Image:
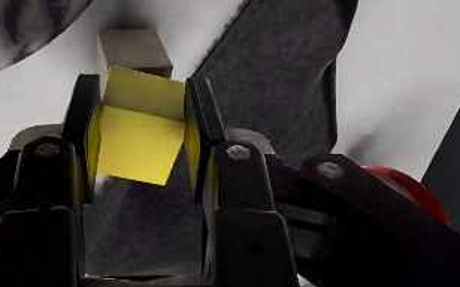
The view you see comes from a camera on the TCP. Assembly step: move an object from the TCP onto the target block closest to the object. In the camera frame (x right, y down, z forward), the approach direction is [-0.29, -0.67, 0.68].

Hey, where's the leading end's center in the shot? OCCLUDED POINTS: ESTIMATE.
x=138, y=104
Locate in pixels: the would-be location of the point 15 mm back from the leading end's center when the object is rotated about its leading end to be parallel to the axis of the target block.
x=149, y=130
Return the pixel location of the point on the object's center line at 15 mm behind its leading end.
x=138, y=126
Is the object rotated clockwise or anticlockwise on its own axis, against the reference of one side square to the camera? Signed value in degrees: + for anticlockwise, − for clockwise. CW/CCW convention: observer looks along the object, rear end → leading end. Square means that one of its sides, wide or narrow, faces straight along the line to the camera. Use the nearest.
-14.7
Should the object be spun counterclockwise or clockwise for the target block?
Counterclockwise
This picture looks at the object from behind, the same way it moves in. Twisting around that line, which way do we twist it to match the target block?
Counterclockwise.
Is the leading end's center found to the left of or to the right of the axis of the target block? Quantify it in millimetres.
left, 2.3 mm
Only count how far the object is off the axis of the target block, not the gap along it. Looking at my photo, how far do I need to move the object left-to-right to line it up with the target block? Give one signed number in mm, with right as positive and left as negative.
+2.3 mm
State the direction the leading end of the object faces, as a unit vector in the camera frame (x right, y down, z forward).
[-0.04, -0.55, 0.83]
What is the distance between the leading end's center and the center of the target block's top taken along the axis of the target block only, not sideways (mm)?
7.1 mm
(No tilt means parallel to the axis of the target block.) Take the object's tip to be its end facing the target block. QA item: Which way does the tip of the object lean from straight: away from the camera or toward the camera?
The tip leans 14.7° away from the camera.
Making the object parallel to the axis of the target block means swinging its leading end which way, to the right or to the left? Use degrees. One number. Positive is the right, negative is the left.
-10.9
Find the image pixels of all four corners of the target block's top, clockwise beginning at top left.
x=107, y=69, x=174, y=65, x=165, y=107, x=104, y=112
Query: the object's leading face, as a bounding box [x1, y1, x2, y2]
[94, 63, 185, 140]
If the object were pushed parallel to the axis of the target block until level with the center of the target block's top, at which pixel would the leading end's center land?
x=134, y=93
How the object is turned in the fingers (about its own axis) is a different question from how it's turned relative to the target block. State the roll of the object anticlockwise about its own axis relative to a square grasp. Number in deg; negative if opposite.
-14.8
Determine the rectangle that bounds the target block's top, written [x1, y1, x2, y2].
[104, 65, 174, 112]
